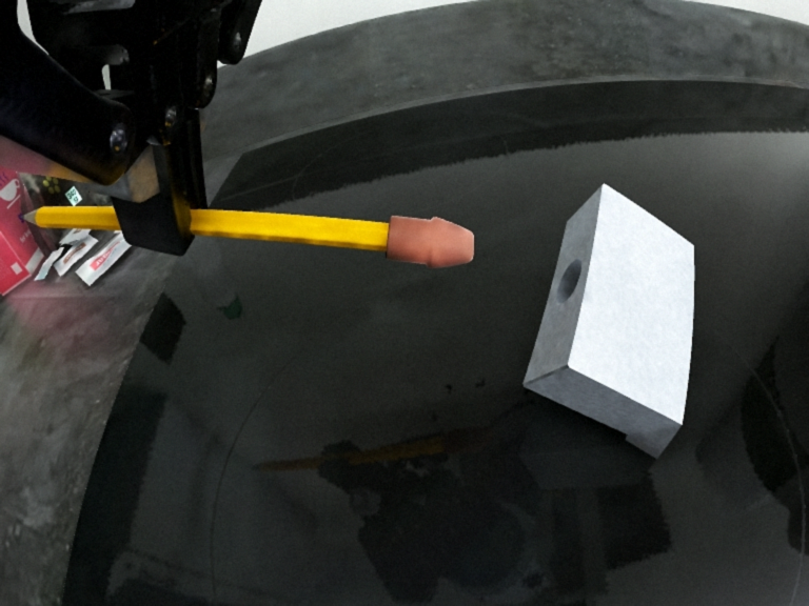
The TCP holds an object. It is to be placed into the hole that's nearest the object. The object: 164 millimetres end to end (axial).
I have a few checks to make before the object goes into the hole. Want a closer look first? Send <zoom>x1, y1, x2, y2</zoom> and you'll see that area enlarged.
<zoom>260, 30, 720, 490</zoom>
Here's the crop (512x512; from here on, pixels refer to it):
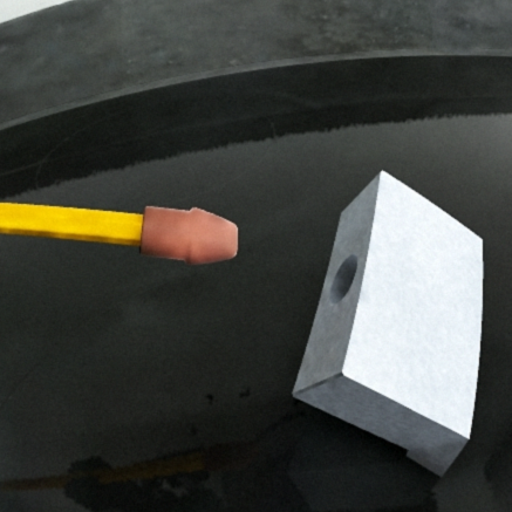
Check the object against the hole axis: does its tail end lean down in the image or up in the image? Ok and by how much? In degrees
Down, 19°
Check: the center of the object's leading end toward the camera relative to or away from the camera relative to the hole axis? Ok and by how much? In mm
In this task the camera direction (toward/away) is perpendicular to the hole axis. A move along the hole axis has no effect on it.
Toward, 4 mm
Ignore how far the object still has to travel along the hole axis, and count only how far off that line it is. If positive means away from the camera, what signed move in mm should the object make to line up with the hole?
+4 mm
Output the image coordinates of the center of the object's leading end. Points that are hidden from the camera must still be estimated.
(236, 241)
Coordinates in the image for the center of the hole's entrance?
(343, 279)
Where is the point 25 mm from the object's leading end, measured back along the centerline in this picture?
(131, 229)
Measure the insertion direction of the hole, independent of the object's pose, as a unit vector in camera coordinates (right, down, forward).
[0.90, 0.44, 0.02]
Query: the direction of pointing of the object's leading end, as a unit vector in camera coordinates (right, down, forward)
[0.99, 0.11, 0.02]
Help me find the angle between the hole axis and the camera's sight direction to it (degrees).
70°
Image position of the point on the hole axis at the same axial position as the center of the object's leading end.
(242, 225)
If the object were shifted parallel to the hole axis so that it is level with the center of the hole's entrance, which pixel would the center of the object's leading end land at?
(339, 296)
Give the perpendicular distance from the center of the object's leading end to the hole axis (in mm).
6 mm
